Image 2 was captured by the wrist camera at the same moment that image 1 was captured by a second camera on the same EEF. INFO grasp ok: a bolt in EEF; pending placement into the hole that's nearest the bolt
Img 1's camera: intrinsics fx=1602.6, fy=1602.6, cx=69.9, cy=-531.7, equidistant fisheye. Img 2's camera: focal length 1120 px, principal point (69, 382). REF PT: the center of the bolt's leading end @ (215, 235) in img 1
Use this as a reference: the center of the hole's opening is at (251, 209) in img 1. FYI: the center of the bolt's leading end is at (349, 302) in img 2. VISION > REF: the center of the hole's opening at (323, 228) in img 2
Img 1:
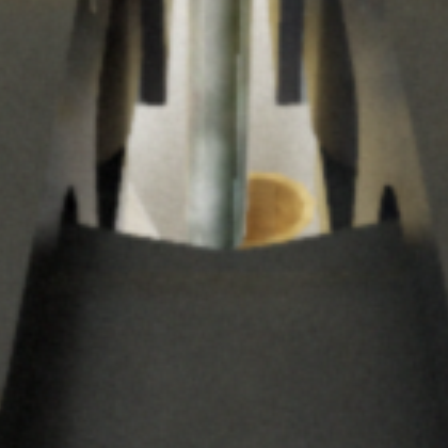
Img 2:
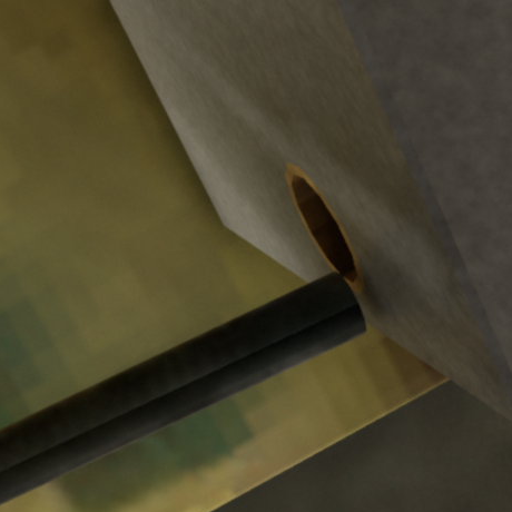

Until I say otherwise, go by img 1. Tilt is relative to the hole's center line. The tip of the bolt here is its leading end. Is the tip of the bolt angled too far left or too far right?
Too far left
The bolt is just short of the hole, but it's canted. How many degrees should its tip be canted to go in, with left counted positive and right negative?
-3°
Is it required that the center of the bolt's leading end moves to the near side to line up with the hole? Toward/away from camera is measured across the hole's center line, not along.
No
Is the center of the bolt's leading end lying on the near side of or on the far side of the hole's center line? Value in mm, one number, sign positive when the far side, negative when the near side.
-6
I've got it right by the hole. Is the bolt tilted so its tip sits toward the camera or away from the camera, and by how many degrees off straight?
Tip toward the camera, 2°
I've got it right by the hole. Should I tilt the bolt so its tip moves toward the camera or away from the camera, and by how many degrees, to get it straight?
Tip away from the camera, 2°
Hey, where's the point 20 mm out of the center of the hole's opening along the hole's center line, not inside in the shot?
(243, 43)
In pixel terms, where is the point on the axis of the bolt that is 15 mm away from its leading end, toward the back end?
(217, 105)
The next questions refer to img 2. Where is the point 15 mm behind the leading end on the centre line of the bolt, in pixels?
(185, 380)
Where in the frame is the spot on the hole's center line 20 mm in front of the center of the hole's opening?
(118, 346)
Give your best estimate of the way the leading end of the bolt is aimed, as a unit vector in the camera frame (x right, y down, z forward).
[0.90, -0.43, -0.04]
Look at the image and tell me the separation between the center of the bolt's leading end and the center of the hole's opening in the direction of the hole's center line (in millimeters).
2
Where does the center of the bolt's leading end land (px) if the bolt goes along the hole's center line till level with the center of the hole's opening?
(367, 292)
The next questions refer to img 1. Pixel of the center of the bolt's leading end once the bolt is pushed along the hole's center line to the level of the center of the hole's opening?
(216, 248)
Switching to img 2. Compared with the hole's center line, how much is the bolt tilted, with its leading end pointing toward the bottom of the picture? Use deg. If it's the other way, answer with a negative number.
4
